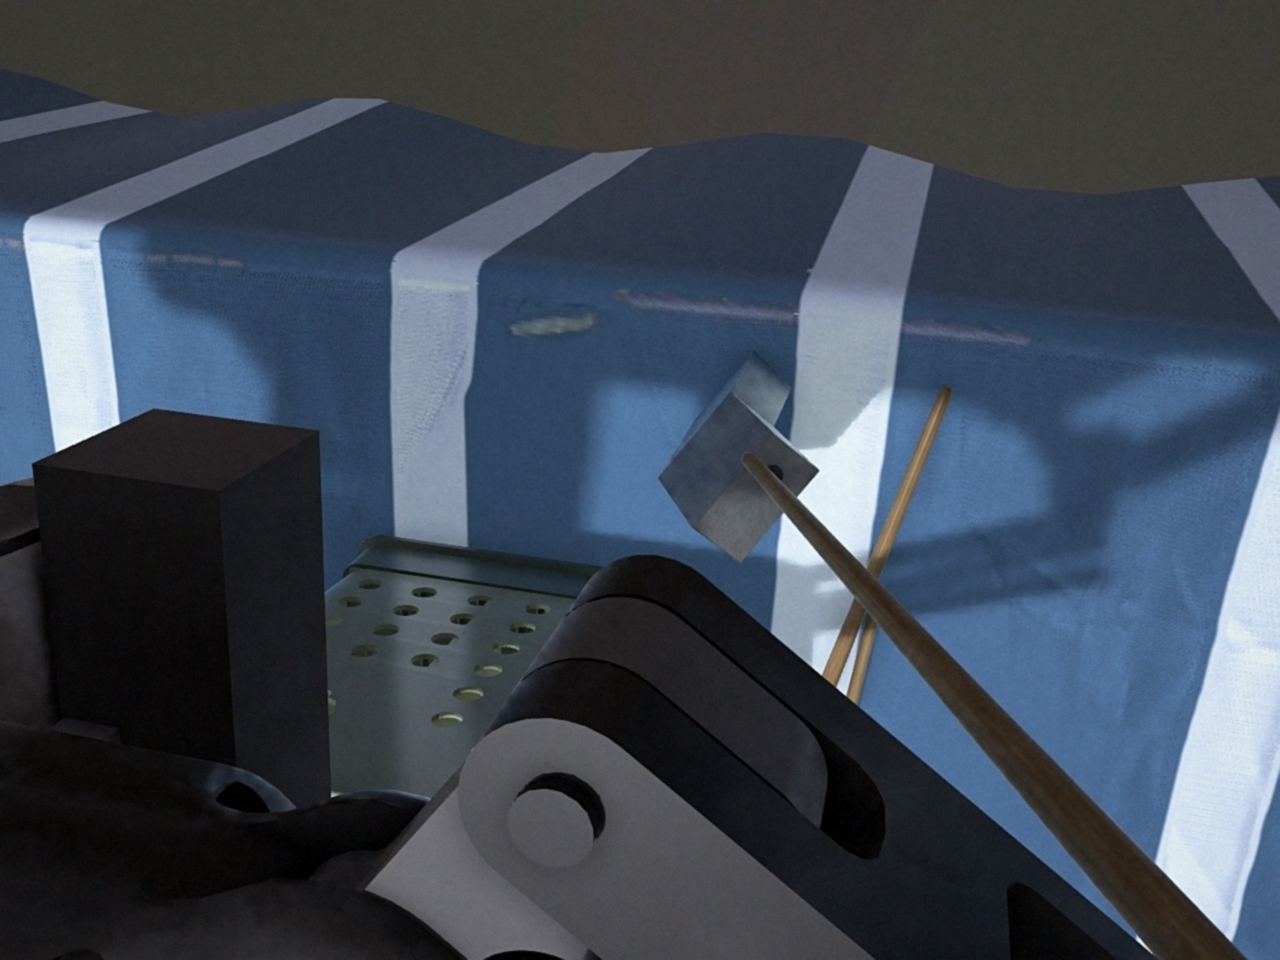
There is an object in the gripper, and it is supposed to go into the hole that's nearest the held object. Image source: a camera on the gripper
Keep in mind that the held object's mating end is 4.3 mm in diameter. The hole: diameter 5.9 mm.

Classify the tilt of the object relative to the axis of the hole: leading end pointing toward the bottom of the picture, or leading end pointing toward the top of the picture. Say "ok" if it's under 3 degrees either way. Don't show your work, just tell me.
ok

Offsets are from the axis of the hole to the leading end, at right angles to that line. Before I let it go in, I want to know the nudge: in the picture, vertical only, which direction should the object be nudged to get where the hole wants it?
Down

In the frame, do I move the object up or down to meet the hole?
down
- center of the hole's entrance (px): (772,475)
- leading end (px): (746,456)
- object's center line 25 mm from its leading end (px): (778,492)
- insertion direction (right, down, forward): [-0.22, -0.34, 0.92]
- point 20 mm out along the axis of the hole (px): (798,504)
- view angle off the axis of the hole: 27 degrees
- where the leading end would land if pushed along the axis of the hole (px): (744,454)
